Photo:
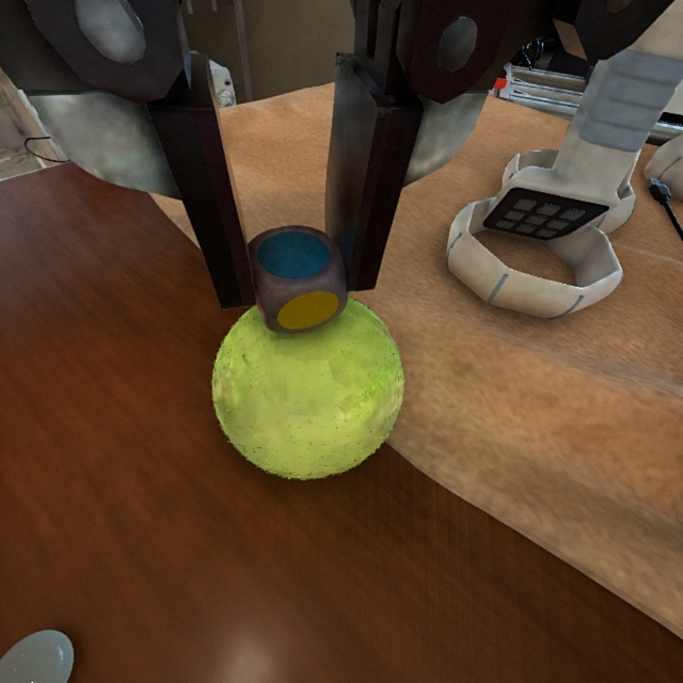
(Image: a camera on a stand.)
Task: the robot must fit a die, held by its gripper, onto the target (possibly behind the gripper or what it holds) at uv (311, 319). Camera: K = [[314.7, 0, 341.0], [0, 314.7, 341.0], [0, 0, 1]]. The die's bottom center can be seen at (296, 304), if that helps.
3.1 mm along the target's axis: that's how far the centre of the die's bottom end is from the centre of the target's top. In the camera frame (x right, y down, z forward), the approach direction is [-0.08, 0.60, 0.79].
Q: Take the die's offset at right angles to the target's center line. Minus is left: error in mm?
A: -3.8 mm
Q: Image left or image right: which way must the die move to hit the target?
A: Image right
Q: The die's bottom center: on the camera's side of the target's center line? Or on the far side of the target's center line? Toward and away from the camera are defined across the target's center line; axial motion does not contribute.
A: Far side
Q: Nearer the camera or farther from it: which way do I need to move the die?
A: Nearer the camera.
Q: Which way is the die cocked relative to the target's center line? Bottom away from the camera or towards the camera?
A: Away
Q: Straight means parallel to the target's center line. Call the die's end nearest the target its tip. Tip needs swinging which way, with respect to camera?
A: Toward the camera.
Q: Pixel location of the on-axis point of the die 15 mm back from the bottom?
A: (295, 265)
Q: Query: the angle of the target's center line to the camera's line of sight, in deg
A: 41 degrees
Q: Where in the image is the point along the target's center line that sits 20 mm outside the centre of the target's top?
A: (311, 260)
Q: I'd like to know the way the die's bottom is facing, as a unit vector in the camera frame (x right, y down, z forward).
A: [-0.10, 0.49, 0.86]
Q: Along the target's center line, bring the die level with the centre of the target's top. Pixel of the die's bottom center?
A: (297, 312)
